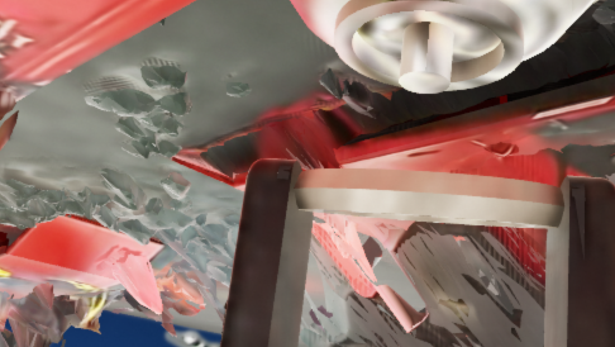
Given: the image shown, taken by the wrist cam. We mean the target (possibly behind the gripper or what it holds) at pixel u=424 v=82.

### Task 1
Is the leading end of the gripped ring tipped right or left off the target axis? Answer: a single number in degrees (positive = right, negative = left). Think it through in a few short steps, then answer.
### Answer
Leading end at (429, 182)
10 mm back along its center line: (424, 249)
If it were straight, that would be at (423, 247)
The difference has a component of 1.3 px right
At about 6.84 px/mm, that's 1.3 / 6.84 = 0.2 mm
Its rear end leans asin(0.2 / 10) = 1° that way, so its leading end points left
Answer: -1
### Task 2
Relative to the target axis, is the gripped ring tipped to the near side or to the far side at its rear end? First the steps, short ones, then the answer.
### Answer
If it were straight, the gripped ring would be seen about 72° from end-on
It's seen about 86° from end-on
Its rear end leans 86 - 72 = 14° to the far side, so its leading end points to the near side
Answer: Far side
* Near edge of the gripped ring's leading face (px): (432, 171)
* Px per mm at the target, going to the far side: 2.8
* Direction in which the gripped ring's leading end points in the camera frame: [0.07, -1.00, 0.06]
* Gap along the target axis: 16.4 mm
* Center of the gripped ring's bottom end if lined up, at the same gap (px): (415, 181)
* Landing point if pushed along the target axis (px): (437, 82)
